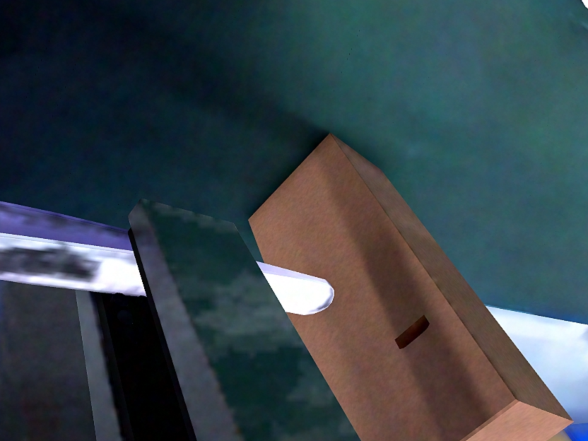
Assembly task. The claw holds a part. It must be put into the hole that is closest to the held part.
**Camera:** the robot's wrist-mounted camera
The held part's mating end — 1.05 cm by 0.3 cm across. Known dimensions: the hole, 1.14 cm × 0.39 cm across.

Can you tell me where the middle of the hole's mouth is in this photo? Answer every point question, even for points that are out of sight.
[412, 332]
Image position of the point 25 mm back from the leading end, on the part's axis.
[250, 286]
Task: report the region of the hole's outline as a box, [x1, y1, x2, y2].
[395, 314, 428, 349]
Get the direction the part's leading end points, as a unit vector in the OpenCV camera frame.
[0.72, 0.27, 0.64]
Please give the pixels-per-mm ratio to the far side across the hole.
3.2
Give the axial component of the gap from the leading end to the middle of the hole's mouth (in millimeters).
30
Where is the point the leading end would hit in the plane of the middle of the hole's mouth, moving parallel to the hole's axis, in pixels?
[394, 329]
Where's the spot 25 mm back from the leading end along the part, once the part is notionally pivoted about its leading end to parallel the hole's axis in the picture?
[254, 269]
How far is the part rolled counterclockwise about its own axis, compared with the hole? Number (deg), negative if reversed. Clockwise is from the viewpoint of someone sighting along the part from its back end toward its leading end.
2
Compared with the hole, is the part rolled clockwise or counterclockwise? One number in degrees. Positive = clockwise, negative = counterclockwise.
-2
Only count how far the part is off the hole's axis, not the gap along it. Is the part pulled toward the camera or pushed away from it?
pushed
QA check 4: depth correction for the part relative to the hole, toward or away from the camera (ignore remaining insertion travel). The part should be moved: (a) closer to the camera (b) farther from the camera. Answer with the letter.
a
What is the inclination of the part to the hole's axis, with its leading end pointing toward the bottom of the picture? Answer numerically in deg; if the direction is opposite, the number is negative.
-8
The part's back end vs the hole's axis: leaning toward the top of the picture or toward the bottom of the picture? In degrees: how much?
8° down
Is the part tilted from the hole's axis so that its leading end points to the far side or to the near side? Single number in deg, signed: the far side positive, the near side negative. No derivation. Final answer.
1
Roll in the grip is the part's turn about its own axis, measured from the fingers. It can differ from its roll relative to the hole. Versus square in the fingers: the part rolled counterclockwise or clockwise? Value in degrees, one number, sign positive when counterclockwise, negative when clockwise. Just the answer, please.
2
